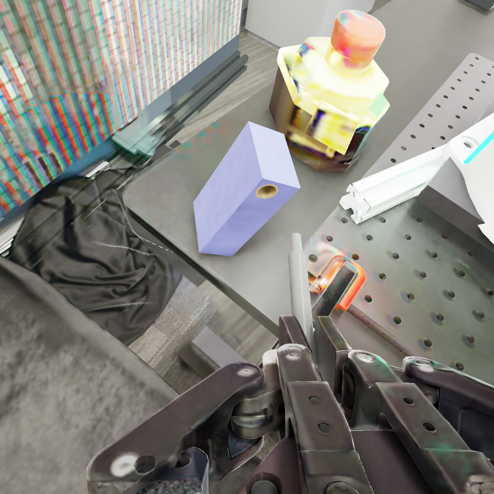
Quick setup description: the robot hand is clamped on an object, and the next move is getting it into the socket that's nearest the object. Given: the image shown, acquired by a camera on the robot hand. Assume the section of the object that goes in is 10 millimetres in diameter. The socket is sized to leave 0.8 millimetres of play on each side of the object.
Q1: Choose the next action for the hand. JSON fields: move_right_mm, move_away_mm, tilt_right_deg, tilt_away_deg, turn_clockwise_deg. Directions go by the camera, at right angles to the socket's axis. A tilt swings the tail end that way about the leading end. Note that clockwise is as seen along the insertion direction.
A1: {"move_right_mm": -9.5, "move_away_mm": -2.9, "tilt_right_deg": 9, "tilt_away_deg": 0, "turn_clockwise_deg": 0}
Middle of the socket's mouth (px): (266, 191)
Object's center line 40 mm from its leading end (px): (300, 303)
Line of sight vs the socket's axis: 53.5°
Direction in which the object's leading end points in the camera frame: [-0.01, -0.89, 0.45]
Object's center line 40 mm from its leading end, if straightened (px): (313, 301)
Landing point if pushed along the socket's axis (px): (282, 190)
